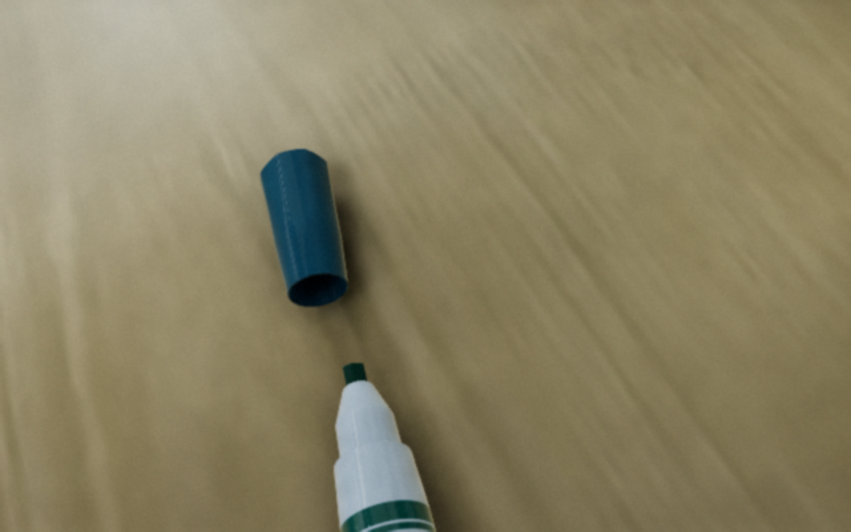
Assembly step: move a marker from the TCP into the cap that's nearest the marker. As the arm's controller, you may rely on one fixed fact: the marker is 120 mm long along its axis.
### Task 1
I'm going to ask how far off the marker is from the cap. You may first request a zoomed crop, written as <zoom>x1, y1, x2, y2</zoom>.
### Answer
<zoom>210, 202, 540, 532</zoom>
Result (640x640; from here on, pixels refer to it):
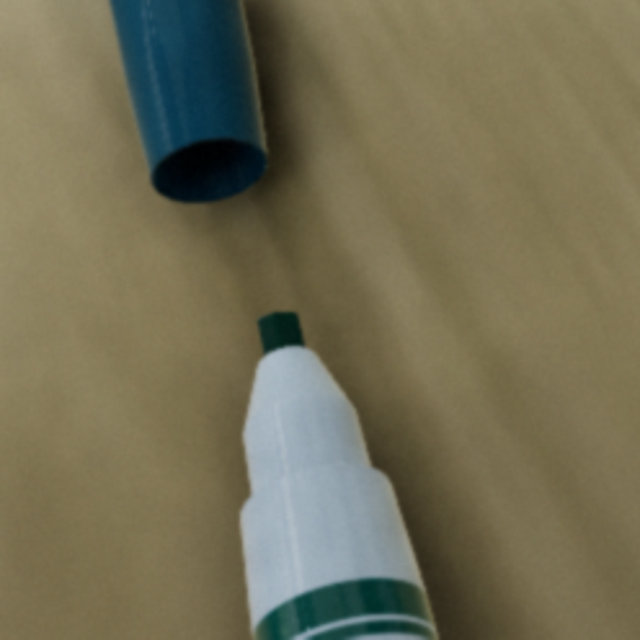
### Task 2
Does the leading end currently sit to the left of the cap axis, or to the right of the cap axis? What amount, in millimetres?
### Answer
Right, 3.7 mm
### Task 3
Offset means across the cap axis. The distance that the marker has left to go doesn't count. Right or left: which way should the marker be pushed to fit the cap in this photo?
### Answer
It should be pushed to the left.
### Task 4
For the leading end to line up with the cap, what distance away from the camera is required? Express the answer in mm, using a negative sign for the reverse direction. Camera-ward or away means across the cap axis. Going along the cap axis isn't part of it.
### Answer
-0.2
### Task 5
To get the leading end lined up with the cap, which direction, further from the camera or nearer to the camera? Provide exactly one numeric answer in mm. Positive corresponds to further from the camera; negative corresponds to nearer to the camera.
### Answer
-0.2
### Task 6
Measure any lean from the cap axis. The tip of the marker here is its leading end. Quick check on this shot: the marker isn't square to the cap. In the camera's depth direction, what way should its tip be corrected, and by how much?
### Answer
Toward the camera, 7°
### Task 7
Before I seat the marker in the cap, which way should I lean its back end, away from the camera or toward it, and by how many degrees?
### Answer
Away from the camera, by 7 degrees.
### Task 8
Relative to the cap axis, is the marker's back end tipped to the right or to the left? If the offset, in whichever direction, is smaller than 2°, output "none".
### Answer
none
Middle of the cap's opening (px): (209, 171)
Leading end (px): (272, 311)
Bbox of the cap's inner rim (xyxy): [153, 139, 264, 202]
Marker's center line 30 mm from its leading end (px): (323, 556)
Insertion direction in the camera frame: [-0.23, -0.81, 0.53]
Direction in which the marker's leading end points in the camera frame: [-0.23, -0.74, 0.63]
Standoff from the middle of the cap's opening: 19.4 mm
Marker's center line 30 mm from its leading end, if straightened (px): (328, 570)
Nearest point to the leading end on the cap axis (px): (239, 317)
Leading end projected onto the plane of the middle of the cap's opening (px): (241, 165)
